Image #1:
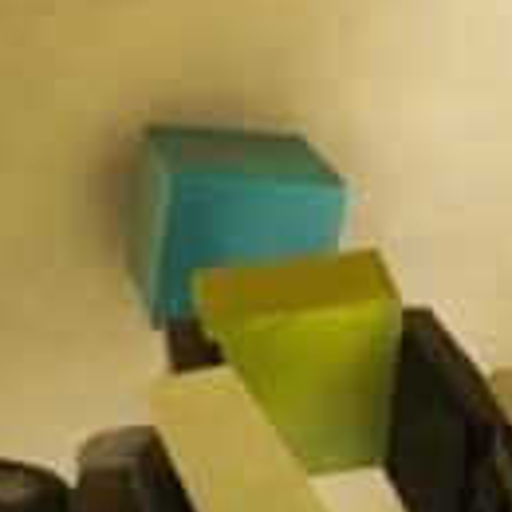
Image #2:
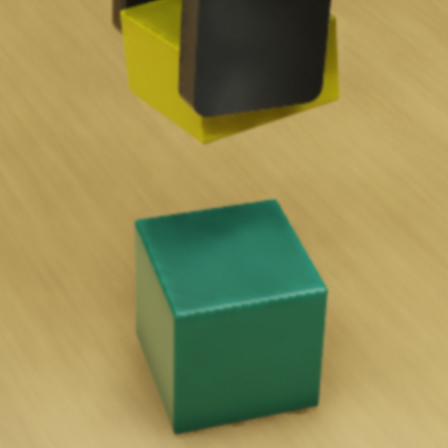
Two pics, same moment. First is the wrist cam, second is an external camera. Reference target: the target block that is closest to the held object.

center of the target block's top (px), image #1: (250,259)
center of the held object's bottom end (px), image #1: (291,340)
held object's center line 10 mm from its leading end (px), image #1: (303,378)
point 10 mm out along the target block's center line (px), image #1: (267,284)
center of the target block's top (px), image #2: (228,252)
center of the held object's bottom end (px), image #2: (233,96)
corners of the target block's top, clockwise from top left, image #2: (132,218), (276,196), (330,289), (174,316)
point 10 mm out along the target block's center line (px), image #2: (230,206)
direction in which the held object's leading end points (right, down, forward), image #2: [0.04, 0.88, 0.48]
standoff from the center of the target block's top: 30.8 mm
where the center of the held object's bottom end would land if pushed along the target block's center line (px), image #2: (228,245)
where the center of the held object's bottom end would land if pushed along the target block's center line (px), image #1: (238,254)

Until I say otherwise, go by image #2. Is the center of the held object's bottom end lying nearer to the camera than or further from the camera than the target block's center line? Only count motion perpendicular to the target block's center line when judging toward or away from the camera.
further

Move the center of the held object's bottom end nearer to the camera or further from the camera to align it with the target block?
nearer

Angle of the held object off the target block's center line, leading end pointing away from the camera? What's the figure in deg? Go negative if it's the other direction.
-5

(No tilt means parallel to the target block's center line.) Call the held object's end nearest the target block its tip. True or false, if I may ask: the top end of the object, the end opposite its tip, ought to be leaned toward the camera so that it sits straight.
True

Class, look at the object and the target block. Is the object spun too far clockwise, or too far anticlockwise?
anticlockwise

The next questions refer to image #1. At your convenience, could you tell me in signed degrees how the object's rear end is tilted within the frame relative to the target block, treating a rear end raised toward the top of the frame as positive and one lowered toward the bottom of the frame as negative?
-3°

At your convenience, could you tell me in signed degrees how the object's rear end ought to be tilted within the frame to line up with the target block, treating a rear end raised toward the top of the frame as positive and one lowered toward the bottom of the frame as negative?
+3°
